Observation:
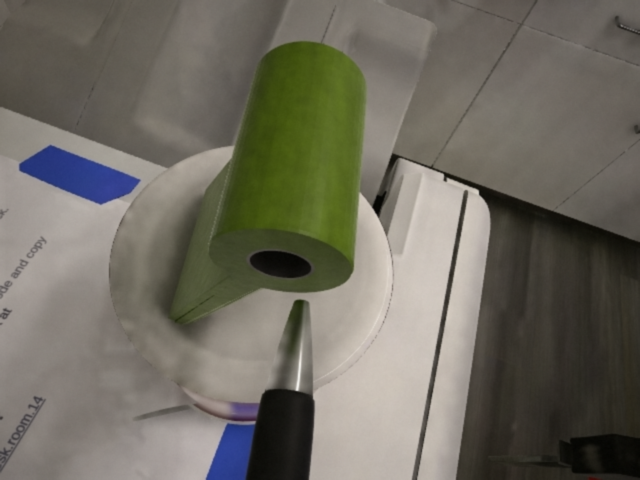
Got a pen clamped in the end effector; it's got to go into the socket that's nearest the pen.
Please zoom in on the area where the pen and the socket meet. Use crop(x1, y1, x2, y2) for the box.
crop(120, 160, 440, 480)
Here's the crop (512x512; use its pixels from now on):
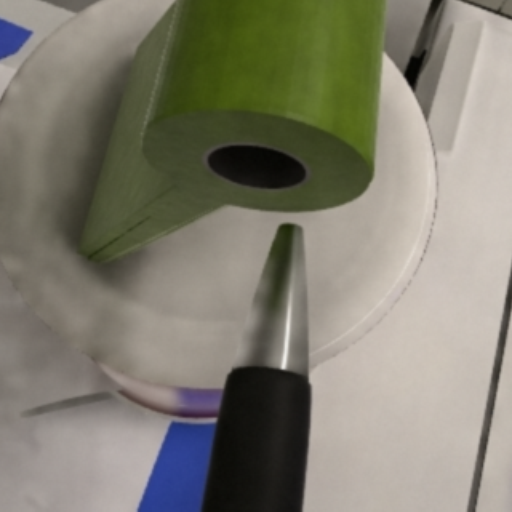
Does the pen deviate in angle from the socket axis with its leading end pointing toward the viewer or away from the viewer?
away
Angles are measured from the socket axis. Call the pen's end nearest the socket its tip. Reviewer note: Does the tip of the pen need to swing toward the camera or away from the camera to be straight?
The tip needs to swing 4° toward the camera.
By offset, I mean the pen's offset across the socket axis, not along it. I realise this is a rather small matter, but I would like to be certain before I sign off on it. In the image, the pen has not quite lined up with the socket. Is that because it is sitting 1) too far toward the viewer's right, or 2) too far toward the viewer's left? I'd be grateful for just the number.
1
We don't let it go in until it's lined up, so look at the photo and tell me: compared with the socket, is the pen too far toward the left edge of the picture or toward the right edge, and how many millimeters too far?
Toward the right edge, 5 mm
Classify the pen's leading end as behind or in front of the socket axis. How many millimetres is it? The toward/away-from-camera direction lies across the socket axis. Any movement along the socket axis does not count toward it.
behind, 11 mm
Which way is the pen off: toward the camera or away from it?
Away from the camera, 11 mm.
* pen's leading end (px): (290, 228)
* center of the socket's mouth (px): (256, 168)
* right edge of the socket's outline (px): (305, 175)
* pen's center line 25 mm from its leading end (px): (262, 432)
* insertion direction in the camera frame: [0.11, -0.87, 0.48]
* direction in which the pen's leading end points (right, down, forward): [0.10, -0.83, 0.54]
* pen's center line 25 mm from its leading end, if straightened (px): (262, 434)
